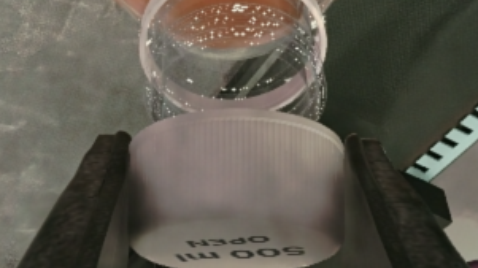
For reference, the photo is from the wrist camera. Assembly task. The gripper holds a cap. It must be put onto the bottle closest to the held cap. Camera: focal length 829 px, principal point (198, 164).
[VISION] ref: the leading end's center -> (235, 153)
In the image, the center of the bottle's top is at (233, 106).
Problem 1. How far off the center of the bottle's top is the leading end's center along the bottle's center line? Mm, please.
8.2 mm
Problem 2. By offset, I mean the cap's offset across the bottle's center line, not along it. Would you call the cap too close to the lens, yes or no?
No
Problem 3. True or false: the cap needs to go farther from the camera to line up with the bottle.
False
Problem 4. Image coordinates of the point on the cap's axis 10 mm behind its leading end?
(235, 221)
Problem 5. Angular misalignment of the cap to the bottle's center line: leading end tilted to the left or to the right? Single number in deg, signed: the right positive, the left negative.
1.9
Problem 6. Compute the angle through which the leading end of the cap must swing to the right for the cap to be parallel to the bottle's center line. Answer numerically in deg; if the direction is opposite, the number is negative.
-1.9
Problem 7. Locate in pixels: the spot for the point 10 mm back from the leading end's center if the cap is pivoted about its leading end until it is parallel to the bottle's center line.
(237, 207)
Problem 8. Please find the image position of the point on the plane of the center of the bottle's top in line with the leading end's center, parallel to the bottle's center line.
(233, 114)
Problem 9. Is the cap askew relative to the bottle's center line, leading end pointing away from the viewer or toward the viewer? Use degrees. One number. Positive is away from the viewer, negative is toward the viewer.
-22.3
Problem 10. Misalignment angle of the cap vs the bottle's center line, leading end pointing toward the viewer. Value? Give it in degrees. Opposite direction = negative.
22.3
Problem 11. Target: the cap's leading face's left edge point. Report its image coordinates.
(129, 155)
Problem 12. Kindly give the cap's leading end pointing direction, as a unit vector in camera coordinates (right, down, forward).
[0.01, -0.93, 0.37]
